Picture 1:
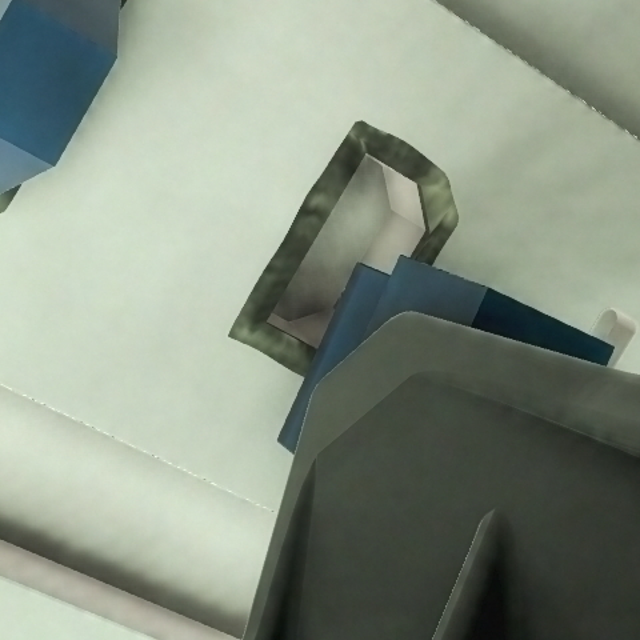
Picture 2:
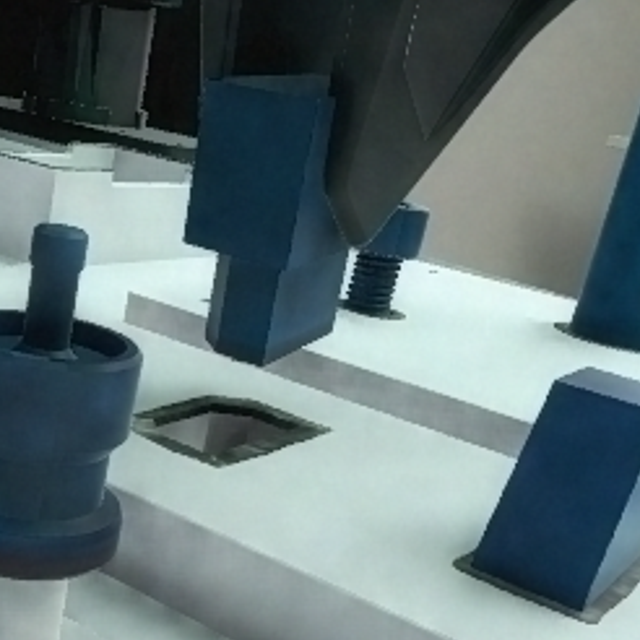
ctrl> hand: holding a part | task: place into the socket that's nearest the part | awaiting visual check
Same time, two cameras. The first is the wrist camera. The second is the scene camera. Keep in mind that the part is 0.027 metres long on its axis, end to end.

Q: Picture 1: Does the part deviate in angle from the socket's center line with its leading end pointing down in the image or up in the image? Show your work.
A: Leading end at (358, 368)
10 mm back along its center line: (402, 395)
If it were straight, that would be at (398, 405)
The difference has a component of 10.0 px up in the image
At about 11.23 px/mm, that's 10.0 / 11.23 = 0.9 mm
Its tail end leans asin(0.9 / 10) = 5° that way, so its leading end points down in the image
Final answer: Down
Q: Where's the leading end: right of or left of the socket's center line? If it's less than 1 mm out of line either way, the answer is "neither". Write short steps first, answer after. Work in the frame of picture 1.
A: Leading end at (358, 368), socket at (358, 262)
Gap along the axis ≈ 8.5 mm
Pushed straight in, it lands at (328, 341)
Its miss has a component of 30.4 px left
Scale that way ≈ 10.02 px/mm
Offset = 30.4 / 10.02 = 3.0 mm
Final answer: Left
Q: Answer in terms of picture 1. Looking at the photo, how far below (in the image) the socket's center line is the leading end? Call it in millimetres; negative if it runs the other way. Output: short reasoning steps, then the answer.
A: Leading end at (358, 368), socket at (358, 262)
Gap along the axis ≈ 8.5 mm
Pushed straight in, it lands at (328, 341)
Its miss has a component of 75.8 px down in the image
Scale that way ≈ 10.12 px/mm
Offset = 75.8 / 10.12 = 7.5 mm
Final answer: +7.5
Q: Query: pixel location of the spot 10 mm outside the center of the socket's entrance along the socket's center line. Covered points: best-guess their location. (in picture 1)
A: (396, 289)
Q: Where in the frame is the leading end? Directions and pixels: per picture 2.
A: (263, 337)
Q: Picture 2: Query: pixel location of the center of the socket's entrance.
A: (220, 425)
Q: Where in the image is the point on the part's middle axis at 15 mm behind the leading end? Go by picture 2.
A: (288, 202)
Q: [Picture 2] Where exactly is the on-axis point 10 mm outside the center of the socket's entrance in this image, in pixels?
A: (239, 335)
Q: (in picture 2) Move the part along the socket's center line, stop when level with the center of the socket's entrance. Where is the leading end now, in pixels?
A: (247, 409)
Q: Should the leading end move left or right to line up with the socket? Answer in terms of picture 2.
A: Left
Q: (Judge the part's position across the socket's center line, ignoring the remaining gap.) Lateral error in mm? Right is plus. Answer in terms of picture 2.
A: 2.6 mm
